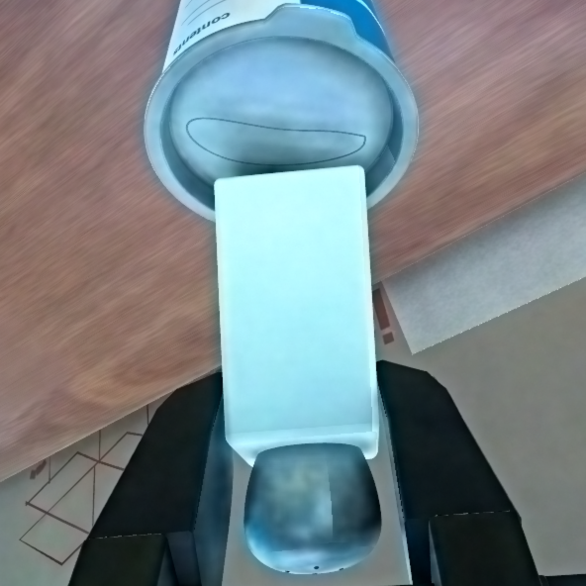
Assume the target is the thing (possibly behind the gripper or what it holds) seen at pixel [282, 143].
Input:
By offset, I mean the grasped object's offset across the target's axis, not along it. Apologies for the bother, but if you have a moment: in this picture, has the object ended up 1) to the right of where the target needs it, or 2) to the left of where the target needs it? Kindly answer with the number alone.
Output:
1
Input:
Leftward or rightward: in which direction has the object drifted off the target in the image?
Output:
Rightward
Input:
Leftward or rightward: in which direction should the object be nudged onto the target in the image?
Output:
Leftward
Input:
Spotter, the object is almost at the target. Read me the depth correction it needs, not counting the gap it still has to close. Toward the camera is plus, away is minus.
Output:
+17 mm
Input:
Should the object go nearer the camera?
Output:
Yes
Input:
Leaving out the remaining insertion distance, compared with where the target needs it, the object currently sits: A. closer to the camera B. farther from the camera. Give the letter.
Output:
B
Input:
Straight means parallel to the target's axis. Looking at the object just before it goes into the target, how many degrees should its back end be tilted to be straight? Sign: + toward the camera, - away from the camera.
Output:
+14.4°
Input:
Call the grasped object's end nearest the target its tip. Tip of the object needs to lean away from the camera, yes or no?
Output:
Yes
